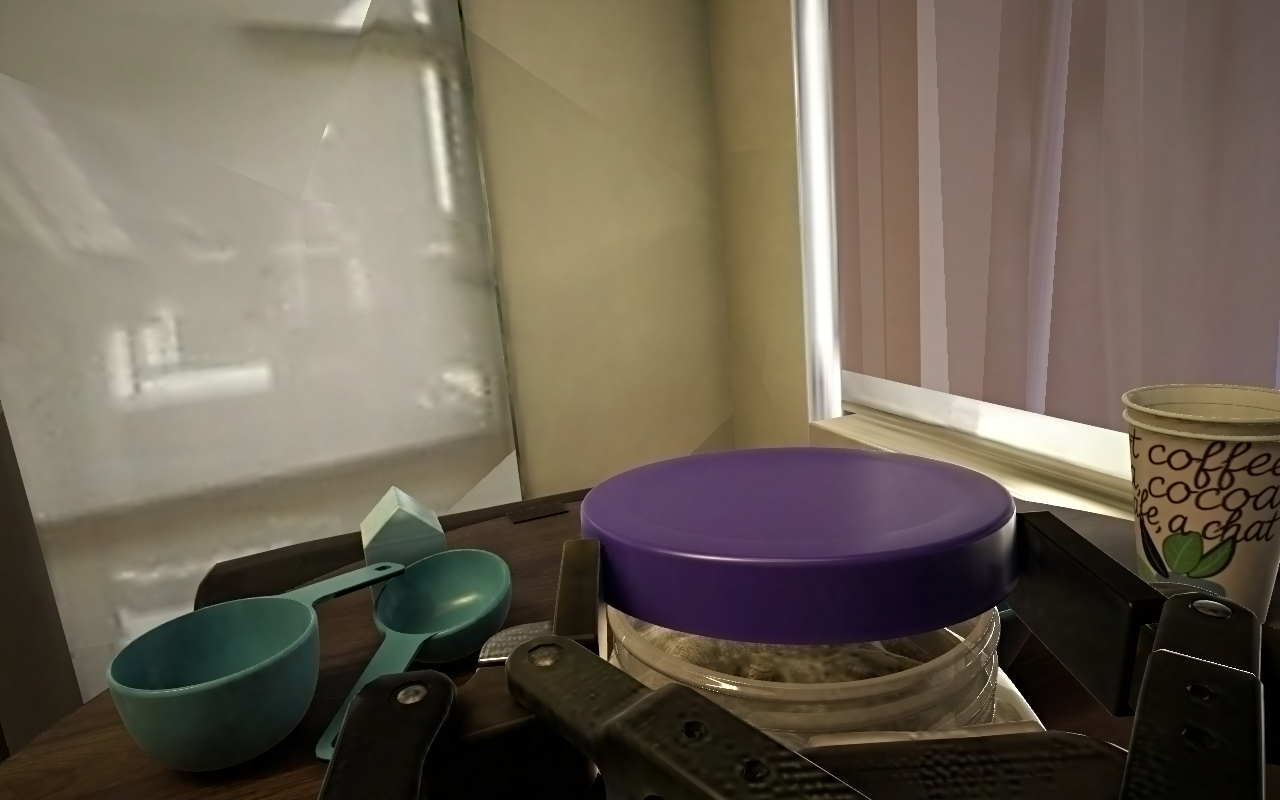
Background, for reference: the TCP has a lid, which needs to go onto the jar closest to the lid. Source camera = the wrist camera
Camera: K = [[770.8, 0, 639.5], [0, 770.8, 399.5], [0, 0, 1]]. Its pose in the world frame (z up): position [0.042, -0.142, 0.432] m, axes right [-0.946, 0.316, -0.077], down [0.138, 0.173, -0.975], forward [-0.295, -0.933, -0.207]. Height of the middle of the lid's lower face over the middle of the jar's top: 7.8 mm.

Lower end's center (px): [788, 550]

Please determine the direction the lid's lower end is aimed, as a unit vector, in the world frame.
[0.04, 0.06, -1.00]
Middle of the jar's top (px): [795, 579]
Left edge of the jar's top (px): [613, 579]
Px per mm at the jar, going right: 4.4
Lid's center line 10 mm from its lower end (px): [787, 508]

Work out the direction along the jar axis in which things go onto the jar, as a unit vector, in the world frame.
[0.00, 0.00, -1.00]

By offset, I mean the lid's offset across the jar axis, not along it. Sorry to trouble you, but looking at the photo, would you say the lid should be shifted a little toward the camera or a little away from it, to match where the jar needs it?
away

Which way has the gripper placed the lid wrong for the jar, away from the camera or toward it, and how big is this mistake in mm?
Toward the camera, 1.3 mm.
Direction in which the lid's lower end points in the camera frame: [0.06, 0.99, 0.14]
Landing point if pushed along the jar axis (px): [790, 582]

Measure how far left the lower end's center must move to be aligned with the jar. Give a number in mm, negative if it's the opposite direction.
-1.1

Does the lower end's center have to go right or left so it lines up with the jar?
Right

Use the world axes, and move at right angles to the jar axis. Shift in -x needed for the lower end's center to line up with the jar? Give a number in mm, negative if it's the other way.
1.6

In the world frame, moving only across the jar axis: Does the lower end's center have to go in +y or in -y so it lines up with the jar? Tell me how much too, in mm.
0.6 mm -y

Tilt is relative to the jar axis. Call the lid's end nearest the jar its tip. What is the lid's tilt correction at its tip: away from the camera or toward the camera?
The tip needs 4° away from the camera.

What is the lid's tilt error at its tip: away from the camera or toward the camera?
The tip is off by 4° toward the camera.
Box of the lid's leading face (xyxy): [581, 495, 1019, 644]
